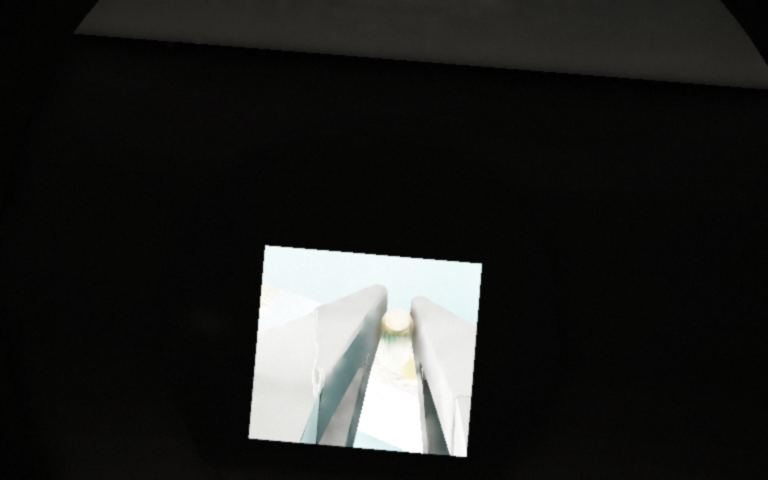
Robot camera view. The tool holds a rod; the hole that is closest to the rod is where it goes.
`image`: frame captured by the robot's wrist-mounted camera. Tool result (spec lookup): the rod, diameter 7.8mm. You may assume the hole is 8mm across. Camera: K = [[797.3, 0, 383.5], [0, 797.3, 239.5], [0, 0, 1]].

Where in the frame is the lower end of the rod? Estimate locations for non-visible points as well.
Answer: (393, 359)
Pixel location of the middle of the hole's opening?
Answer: (413, 365)
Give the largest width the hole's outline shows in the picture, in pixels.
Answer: 30 px
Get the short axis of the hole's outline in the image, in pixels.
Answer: 27 px
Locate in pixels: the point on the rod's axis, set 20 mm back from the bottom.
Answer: (396, 327)
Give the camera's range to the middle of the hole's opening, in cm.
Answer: 21.6 cm
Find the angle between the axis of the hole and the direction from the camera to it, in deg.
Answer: 27°
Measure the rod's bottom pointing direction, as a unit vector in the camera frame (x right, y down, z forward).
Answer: [-0.03, 0.52, 0.86]
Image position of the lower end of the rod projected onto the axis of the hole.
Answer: (411, 359)
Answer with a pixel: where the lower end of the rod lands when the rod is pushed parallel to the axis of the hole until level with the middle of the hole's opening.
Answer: (395, 365)
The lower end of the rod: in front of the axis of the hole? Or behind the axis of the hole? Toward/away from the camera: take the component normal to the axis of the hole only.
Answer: behind
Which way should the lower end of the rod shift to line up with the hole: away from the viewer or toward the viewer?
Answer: toward
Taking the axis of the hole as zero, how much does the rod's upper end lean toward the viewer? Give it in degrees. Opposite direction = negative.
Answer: +7
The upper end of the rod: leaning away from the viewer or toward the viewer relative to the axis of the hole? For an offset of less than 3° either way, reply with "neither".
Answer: toward
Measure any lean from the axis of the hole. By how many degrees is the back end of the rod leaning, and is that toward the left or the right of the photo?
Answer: 10°, toward the right.
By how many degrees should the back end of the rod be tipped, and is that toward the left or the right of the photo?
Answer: 10°, toward the left.
